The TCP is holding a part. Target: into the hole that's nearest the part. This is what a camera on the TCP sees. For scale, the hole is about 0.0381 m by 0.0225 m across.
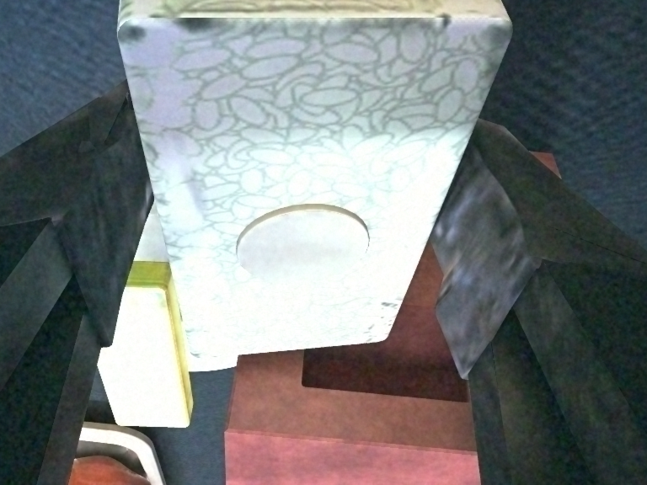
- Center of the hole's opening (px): (399, 346)
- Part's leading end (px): (285, 301)
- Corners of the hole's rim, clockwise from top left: (309, 294), (484, 312), (501, 406), (301, 386)
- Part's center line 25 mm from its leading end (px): (289, 225)
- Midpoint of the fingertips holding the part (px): (294, 131)
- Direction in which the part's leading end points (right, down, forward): [-0.07, 0.56, 0.83]
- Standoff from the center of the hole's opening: 8.1 mm
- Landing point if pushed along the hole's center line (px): (283, 326)
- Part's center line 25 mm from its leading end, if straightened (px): (294, 204)

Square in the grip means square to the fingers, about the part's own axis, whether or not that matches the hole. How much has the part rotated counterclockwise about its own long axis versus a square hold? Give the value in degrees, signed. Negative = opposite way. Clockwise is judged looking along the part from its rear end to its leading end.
8

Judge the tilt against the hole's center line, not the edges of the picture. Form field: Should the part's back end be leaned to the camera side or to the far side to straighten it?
The back end should be leaned 11° to the far side.

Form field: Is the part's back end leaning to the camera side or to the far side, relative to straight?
The back end leans 11° to the camera side.

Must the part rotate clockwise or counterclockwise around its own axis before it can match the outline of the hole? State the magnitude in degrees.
11° clockwise

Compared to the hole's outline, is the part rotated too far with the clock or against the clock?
against

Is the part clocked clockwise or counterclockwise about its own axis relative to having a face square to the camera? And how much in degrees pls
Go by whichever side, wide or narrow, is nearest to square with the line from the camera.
8° counterclockwise
